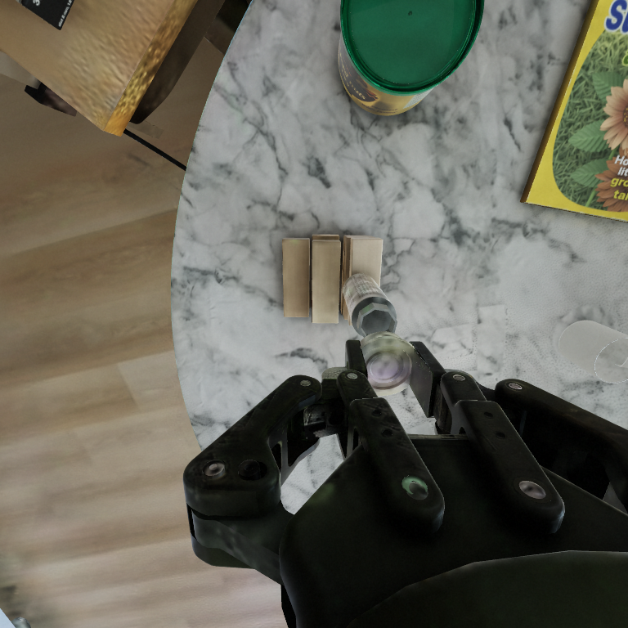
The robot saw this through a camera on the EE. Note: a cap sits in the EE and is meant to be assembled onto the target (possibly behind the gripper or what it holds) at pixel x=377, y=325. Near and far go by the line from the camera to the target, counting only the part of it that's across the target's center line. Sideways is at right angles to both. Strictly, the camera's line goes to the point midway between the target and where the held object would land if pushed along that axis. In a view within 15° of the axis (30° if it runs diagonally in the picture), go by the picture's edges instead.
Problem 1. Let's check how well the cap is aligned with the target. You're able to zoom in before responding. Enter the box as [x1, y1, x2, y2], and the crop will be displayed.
[330, 280, 440, 390]
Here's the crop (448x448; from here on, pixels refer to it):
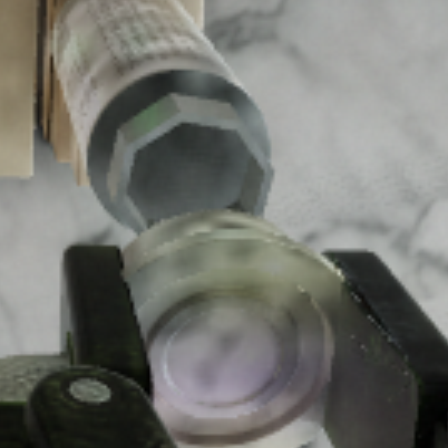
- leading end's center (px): [205, 302]
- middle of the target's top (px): [194, 187]
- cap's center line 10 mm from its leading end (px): [219, 347]
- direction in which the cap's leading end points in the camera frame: [0.01, -0.45, 0.89]
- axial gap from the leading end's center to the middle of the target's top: 24 mm
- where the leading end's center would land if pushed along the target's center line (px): [176, 233]
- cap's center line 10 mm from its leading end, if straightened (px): [220, 337]
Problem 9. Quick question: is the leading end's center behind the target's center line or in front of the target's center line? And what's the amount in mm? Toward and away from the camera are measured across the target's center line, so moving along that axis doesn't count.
6 mm behind
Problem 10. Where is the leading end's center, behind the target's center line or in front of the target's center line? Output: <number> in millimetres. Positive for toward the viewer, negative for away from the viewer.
-6
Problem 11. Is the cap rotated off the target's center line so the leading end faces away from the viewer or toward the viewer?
toward
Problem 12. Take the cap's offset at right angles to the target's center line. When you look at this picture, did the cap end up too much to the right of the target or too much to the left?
left
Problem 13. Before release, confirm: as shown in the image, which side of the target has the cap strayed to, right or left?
Left
